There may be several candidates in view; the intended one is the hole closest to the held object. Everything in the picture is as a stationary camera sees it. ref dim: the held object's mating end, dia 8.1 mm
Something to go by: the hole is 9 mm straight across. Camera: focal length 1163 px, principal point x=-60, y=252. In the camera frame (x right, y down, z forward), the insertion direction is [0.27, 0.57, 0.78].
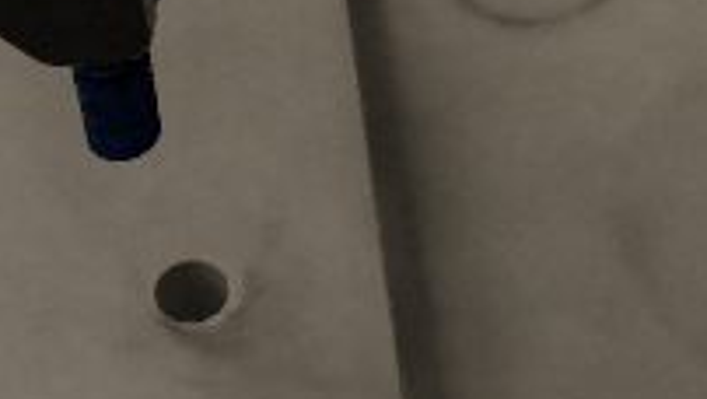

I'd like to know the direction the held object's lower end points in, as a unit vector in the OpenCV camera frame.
[0.25, 0.62, 0.75]

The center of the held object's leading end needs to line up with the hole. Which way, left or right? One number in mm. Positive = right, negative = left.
4.0

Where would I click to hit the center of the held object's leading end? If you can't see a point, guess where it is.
x=124, y=135

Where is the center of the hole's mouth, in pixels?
x=191, y=290

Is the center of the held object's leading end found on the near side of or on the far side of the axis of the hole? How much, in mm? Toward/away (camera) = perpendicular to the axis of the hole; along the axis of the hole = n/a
far side, 4.9 mm

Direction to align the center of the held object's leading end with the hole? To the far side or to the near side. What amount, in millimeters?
near side, 4.9 mm

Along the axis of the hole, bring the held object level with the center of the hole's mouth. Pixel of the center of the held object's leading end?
x=153, y=265

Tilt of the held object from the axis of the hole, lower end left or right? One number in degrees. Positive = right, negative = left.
-1

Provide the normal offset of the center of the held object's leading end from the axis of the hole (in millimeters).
6.4 mm
